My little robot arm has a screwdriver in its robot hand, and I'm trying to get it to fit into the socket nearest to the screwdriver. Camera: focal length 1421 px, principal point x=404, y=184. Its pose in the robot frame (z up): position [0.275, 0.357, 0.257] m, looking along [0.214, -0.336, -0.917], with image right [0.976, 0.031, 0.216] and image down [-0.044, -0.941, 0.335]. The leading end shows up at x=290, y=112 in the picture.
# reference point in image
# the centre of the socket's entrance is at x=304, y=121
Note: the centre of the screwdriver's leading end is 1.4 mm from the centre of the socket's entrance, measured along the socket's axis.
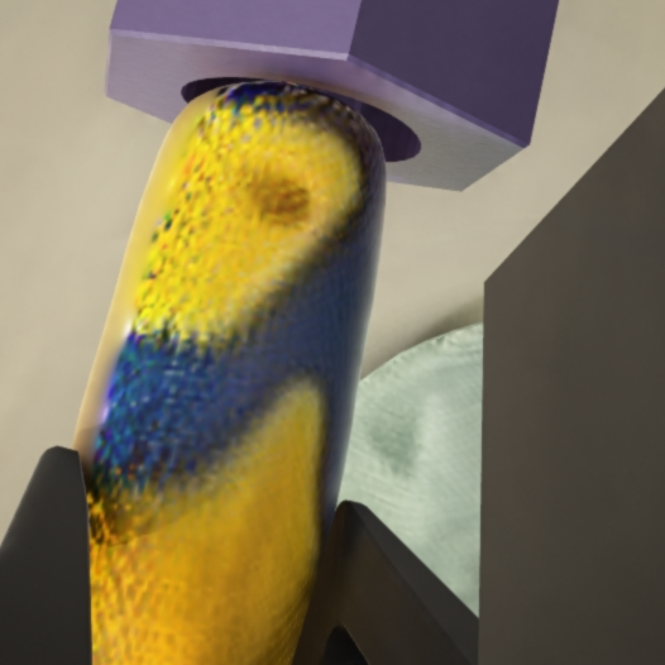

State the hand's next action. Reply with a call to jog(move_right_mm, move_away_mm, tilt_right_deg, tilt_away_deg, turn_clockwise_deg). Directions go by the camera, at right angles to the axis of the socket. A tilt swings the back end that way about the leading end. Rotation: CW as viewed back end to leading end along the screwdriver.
jog(2.0, 7.6, -1, 11, 0)

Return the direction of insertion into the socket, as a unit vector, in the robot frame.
[0.30, 0.82, -0.48]

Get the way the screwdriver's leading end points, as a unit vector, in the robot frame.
[0.28, 0.71, -0.64]

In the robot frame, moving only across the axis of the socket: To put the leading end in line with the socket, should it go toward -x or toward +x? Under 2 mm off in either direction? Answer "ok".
+x

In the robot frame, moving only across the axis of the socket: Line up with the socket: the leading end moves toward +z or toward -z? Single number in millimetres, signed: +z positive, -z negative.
-6.1
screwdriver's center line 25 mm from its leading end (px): x=250, y=295
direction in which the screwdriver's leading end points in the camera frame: [0.16, -0.90, 0.41]
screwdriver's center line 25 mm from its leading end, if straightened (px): x=244, y=303
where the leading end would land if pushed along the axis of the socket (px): x=293, y=102
